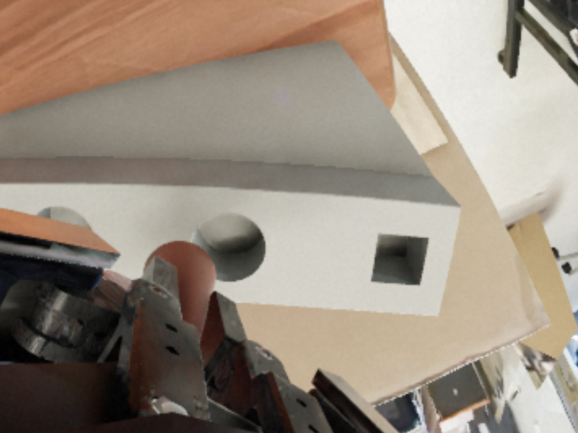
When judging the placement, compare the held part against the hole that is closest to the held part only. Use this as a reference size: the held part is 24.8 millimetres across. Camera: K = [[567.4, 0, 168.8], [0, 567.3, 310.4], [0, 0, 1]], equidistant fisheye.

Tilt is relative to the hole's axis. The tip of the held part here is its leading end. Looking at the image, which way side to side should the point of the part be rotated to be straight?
Right
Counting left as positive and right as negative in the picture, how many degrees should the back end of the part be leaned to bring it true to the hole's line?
7°
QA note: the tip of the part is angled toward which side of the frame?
Left
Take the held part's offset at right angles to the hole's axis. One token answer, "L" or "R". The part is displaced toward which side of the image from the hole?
L
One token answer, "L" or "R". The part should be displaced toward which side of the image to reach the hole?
R
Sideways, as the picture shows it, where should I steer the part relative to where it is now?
Further right
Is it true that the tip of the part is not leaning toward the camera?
Yes
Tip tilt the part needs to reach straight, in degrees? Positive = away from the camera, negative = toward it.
-13°
